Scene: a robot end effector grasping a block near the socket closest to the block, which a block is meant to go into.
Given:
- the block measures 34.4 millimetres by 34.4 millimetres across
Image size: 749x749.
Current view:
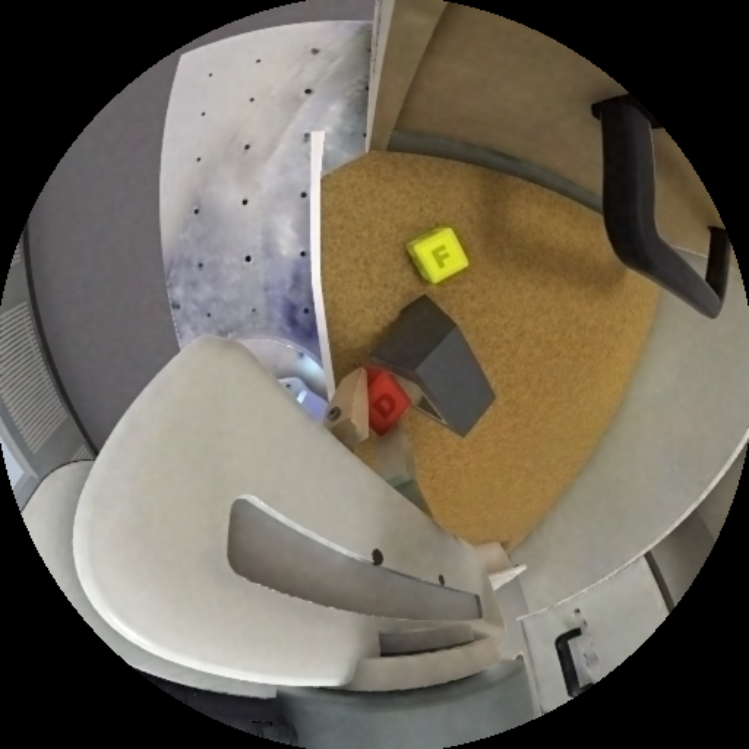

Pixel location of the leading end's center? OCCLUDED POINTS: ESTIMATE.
[388, 381]
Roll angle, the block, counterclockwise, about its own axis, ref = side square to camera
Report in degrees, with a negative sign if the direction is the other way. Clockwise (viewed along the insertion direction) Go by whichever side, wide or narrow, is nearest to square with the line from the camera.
-29
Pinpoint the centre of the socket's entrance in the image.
[415, 396]
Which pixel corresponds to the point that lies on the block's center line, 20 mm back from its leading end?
[370, 402]
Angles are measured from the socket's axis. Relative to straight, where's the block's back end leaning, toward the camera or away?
It's leaning toward the camera.
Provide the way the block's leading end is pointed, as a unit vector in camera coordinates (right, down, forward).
[0.66, -0.71, 0.25]
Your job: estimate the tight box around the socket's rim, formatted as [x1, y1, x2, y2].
[387, 372, 443, 421]
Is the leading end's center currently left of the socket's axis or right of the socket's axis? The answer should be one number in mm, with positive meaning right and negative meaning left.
-21.5
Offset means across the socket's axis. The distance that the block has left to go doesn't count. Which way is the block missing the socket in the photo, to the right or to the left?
It's missing it to the left.
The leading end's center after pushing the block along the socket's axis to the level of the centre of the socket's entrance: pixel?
[394, 375]
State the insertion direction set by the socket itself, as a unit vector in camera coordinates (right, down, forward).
[0.70, -0.70, 0.15]
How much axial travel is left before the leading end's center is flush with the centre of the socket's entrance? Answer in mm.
6.4 mm
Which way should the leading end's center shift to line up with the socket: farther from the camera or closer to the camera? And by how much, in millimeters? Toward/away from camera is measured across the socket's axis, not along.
Unclear from this view: probably between 5.0 mm closer and 17.0 mm farther. I'd look again from closer, or from another side.
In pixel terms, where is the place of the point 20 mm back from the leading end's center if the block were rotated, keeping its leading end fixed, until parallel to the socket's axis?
[369, 401]
